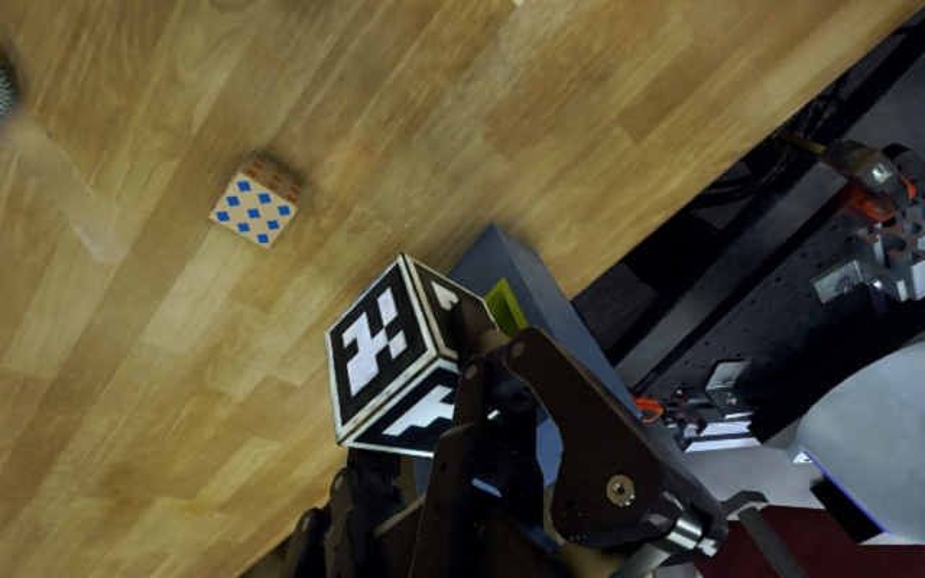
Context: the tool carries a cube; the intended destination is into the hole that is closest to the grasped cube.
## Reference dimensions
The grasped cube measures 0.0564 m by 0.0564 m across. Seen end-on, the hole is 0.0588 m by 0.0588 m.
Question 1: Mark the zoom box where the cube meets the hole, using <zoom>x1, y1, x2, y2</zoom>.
<zoom>270, 188, 660, 578</zoom>
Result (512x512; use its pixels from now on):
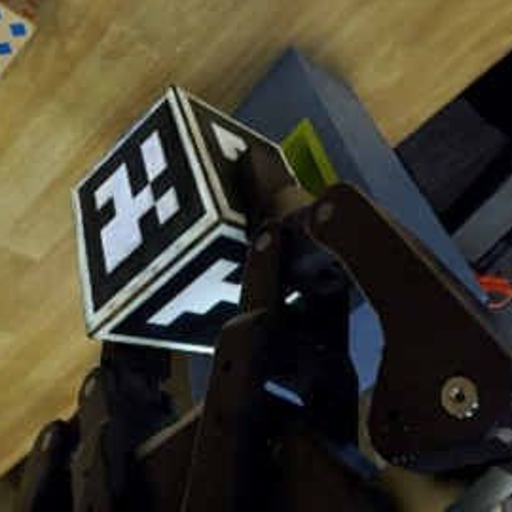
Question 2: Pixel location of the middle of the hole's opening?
(274, 227)
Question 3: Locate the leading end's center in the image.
(252, 245)
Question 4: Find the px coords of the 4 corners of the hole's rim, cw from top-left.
(302, 131), (350, 237), (244, 334), (220, 220)
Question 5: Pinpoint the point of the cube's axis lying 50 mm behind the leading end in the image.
(148, 208)
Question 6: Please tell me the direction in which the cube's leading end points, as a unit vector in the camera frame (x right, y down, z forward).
[0.64, 0.37, 0.67]
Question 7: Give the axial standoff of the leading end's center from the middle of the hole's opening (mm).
11.8 mm
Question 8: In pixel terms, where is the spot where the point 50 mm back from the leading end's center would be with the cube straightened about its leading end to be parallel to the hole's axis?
(134, 200)
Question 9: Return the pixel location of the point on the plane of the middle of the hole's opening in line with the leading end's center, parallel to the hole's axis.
(276, 253)
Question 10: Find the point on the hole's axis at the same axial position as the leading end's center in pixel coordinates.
(251, 218)
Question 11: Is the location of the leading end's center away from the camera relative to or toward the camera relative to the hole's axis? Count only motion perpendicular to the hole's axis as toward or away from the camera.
toward
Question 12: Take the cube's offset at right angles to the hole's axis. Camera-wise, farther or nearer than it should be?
Nearer
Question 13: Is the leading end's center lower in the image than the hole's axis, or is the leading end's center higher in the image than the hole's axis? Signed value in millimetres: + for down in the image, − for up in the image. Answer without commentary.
9.2
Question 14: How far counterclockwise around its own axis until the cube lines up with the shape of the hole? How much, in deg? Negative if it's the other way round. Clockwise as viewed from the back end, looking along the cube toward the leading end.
0
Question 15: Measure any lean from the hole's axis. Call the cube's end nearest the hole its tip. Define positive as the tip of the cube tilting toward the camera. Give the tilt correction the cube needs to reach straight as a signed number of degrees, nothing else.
12
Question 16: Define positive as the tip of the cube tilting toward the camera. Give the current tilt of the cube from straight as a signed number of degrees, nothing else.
-12
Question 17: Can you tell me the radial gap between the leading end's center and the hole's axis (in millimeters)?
11.4 mm
